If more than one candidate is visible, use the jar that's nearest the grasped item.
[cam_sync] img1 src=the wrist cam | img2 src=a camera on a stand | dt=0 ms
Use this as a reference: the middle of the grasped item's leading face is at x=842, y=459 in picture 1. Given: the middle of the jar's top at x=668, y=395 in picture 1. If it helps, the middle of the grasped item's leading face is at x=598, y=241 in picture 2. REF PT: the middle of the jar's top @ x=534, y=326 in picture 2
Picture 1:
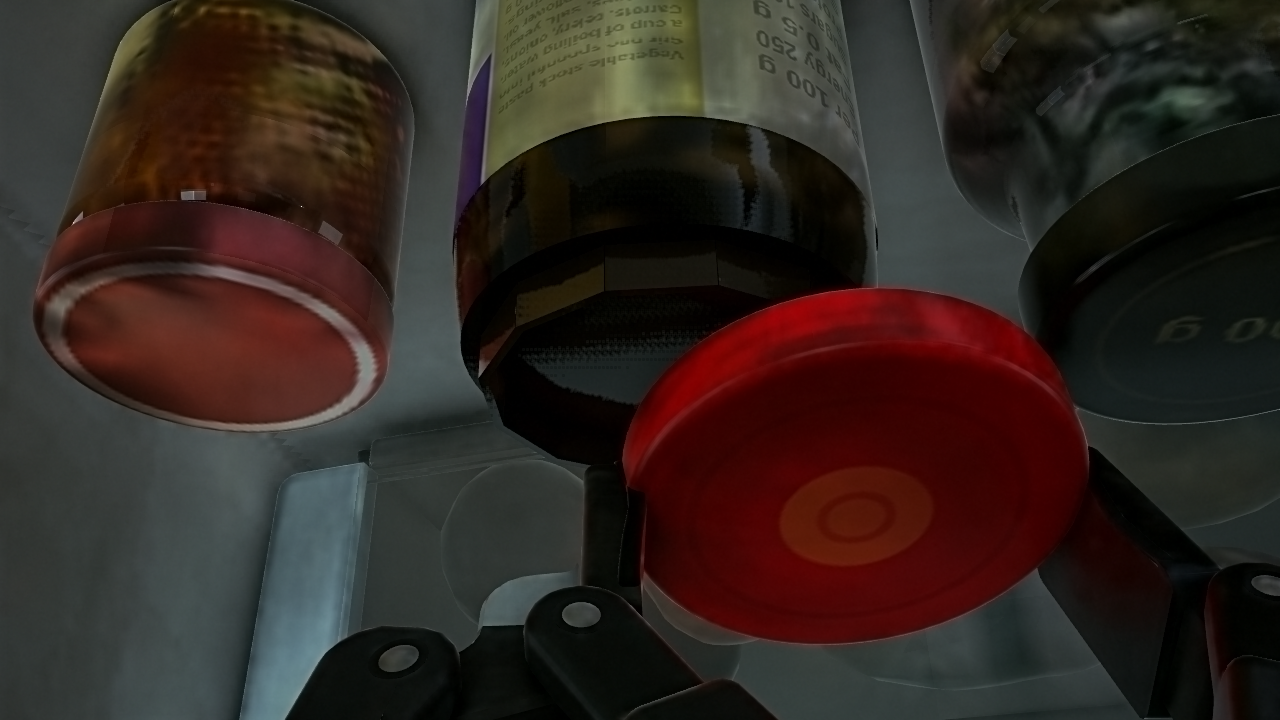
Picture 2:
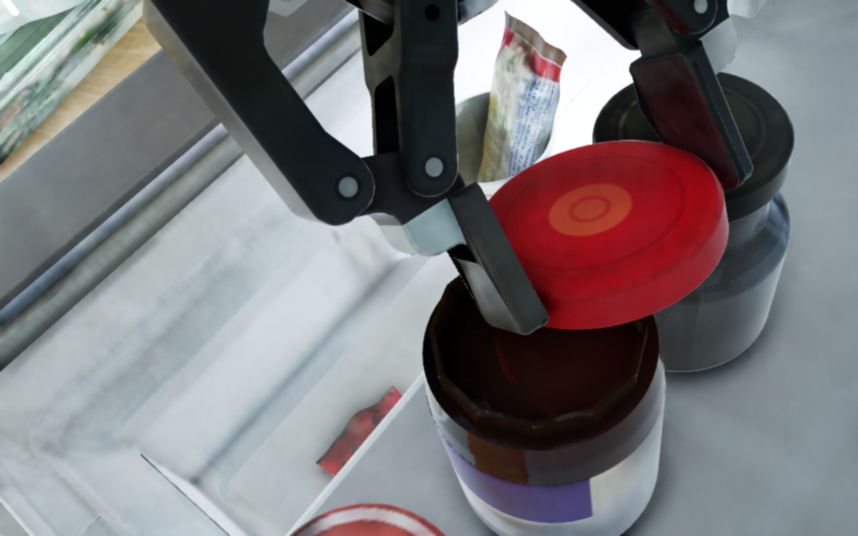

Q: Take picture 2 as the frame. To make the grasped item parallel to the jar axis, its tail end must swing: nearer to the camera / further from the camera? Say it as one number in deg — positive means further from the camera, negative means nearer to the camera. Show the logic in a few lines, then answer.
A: If it were straight, the grasped item would be seen about 39° from end-on
It's seen about 52° from end-on
Its tail end leans 52 - 39 = 13° further from the camera, so its leading end points nearer to the camera
Answer: -13
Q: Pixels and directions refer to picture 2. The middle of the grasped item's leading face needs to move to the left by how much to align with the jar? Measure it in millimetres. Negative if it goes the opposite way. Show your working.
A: Leading end at x=598, y=241, jar at x=534, y=326
Gap along the axis ≈ 12.4 mm
Pushed straight on, it lands at x=598, y=270
Its miss has a component of 68.0 px to the right
Scale that way ≈ 3.77 px/mm
Offset = 68.0 / 3.77 = 18.0 mm
Answer: 18.0
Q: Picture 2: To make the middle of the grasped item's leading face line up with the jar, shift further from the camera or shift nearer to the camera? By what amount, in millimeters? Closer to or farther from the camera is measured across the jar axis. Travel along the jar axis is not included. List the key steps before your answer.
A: Picture 2: leading end at x=598, y=241, jar at x=534, y=326
Picture 1: leading end at x=842, y=459, jar at x=668, y=395
Let g be the gap along the axis, d the offset away from picture 2's camera, and s the offset to the right in picture 2
s ≈ 18.1 mm
In picture 2 it looks 19.8 mm out along the axis: 0.54 g + 0.84 d - 0.07 s = 19.8
In picture 1 it looks 10.3 mm out along the axis: 0.86 g - 0.38 d + 0.33 s = 10.3
Solving: g = 12.5 mm, d = 17.0 mm
Answer: 17.0 mm nearer
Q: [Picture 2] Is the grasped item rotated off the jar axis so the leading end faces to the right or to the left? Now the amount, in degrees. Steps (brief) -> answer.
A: Leading end at x=598, y=241
10 mm back along its center line: x=590, y=212
If it were straight, that would be at x=597, y=217
The difference has a component of 6.6 px to the left
At about 4.05 px/mm, that's 6.6 / 4.05 = 1.6 mm
Its tail end leans asin(1.6 / 10) = 9° that way, so its leading end points to the right
Answer: 9° right
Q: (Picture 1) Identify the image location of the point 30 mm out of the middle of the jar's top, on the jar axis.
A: x=676, y=583
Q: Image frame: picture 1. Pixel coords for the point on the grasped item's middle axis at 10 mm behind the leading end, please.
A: x=854, y=512
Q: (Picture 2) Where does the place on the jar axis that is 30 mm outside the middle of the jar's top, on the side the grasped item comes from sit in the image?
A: x=525, y=257
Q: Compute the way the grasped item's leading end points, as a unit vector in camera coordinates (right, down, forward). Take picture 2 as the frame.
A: [0.33, 0.74, 0.59]
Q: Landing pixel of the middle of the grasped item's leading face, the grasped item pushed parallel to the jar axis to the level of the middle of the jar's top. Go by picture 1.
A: x=833, y=385
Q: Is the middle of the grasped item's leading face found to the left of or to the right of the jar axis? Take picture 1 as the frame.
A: right
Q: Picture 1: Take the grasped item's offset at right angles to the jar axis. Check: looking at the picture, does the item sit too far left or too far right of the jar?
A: Too far right
